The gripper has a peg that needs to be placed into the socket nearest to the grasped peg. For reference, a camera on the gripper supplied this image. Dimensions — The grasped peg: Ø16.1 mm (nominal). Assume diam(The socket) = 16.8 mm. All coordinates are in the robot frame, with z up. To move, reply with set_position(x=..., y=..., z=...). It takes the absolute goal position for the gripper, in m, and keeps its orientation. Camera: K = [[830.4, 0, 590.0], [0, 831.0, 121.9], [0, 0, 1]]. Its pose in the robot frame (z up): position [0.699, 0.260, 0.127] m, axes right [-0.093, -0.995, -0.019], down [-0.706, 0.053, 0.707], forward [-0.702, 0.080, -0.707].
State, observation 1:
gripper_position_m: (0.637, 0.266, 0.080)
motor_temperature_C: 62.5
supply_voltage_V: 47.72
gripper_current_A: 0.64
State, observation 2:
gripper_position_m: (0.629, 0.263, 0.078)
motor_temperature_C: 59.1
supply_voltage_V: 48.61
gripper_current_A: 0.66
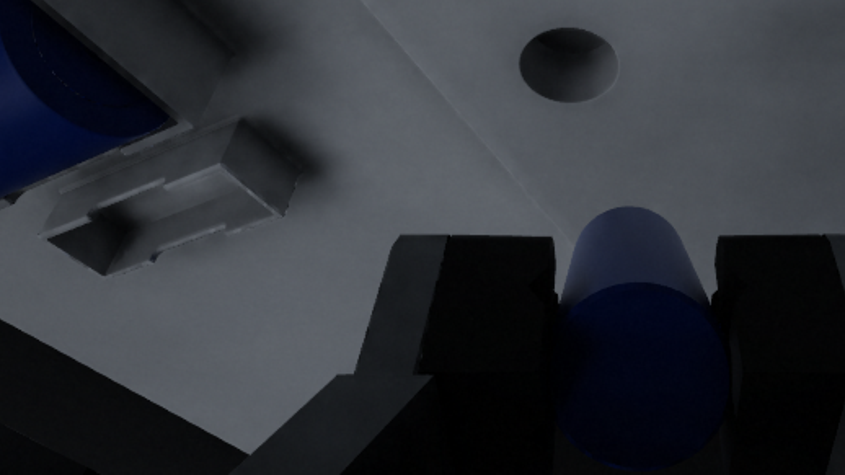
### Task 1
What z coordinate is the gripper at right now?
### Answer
0.078

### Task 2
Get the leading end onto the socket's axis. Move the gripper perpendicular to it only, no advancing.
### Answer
set_position(x=0.634, y=0.272, z=0.078)

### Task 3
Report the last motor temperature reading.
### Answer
59.1 C

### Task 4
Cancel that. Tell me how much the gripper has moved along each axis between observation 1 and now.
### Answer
(-0.008, -0.003, -0.002)
